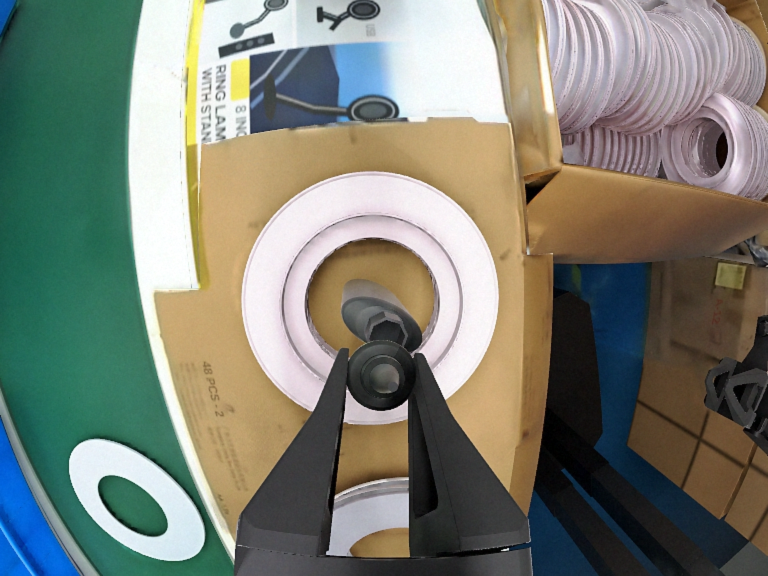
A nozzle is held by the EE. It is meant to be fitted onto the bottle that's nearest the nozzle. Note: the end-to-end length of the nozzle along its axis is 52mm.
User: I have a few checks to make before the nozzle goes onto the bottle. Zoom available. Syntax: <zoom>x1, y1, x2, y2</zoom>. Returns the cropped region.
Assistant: <zoom>180, 310, 440, 570</zoom>
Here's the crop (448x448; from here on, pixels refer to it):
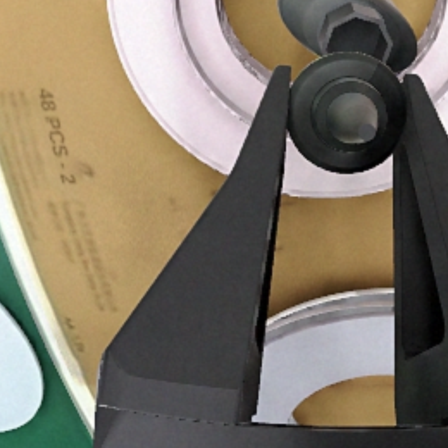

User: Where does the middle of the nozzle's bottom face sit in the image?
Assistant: (342, 108)

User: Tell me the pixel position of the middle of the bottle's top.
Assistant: (356, 47)

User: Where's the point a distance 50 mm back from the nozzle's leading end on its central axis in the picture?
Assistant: (365, 131)

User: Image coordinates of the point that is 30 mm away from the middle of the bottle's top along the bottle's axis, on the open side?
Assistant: (370, 82)

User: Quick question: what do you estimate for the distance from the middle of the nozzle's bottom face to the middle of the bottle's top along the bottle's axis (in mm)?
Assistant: 37.5 mm

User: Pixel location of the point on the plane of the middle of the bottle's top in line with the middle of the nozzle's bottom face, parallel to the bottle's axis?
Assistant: (331, 59)

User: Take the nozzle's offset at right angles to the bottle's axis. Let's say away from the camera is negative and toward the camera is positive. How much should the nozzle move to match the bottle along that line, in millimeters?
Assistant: +1.4 mm

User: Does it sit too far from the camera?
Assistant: Yes.

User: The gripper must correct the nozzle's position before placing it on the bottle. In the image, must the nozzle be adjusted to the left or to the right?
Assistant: To the right

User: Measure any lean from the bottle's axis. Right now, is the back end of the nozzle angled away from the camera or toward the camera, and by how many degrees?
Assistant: Toward the camera, 18 degrees

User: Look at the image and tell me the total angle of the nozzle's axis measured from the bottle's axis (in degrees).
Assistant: 18°
